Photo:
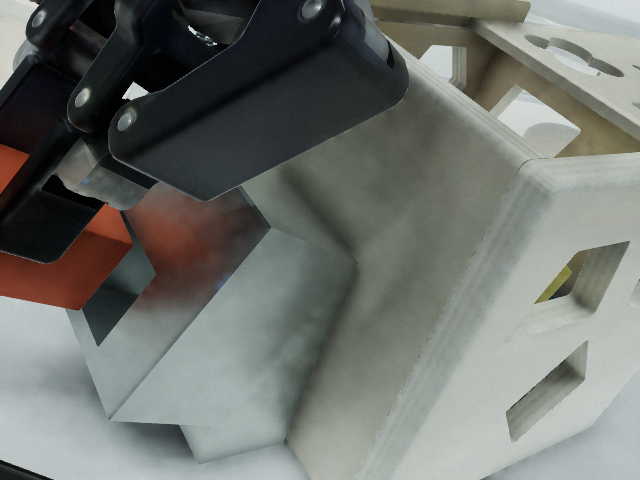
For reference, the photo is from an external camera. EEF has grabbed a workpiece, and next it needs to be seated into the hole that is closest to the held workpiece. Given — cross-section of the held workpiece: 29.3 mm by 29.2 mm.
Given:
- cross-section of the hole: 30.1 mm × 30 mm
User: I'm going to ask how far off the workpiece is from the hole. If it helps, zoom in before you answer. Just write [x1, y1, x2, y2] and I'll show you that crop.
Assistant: [0, 110, 300, 410]
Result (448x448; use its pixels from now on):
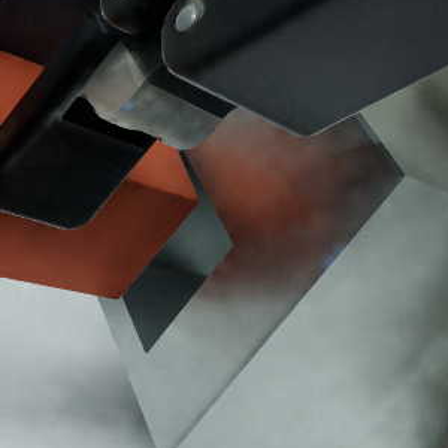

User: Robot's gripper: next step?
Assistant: Turn the workpiece 3° anticlockwise, as seen from its back end. Move the workpiece 8 mm toward the bottom of the picture and 10 mm nearer to the camera. Then guide it straight in.

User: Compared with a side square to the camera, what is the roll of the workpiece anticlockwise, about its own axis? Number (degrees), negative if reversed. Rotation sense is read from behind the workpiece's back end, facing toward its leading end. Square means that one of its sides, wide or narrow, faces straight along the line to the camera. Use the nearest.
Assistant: -35

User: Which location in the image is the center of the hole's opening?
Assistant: [164, 248]

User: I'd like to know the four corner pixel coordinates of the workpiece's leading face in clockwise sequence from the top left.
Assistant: [160, 109], [202, 202], [118, 301], [84, 204]

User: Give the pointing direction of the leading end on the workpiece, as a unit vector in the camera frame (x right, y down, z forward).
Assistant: [0.59, 0.25, 0.77]

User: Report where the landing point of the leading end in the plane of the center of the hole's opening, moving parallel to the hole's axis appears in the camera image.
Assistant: [147, 205]
